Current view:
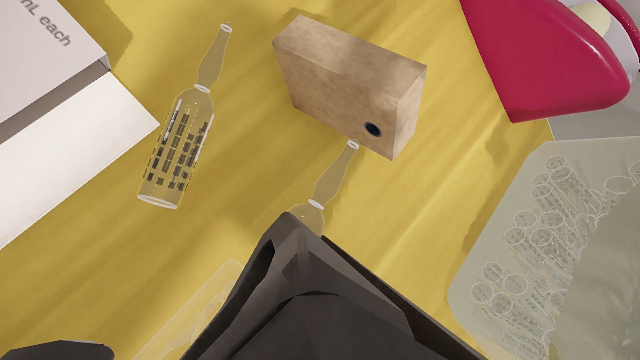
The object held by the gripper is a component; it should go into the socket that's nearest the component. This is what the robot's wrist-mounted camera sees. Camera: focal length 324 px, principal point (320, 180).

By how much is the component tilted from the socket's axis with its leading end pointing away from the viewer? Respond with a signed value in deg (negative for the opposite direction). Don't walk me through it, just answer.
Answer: -3
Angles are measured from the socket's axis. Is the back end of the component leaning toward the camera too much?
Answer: No
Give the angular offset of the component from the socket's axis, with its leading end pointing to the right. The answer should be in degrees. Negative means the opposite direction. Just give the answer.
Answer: -7
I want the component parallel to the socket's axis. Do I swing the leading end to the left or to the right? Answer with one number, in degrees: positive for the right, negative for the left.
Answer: 7
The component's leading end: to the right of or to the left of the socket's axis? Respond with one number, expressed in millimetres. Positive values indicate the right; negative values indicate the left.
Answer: -2.8
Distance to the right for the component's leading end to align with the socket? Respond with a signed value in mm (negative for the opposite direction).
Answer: 2.8
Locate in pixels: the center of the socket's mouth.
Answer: (372, 129)
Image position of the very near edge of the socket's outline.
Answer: (375, 126)
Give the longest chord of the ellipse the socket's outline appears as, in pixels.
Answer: 17
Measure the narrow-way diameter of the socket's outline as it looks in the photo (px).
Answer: 8
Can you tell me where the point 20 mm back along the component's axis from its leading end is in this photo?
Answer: (331, 179)
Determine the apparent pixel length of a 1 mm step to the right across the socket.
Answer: 2.4
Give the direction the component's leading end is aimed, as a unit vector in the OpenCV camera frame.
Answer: [0.52, -0.83, 0.22]
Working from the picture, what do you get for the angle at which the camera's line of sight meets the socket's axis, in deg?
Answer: 61
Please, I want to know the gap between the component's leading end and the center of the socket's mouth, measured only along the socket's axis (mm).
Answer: 8.2
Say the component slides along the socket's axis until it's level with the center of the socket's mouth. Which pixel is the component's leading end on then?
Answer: (368, 125)
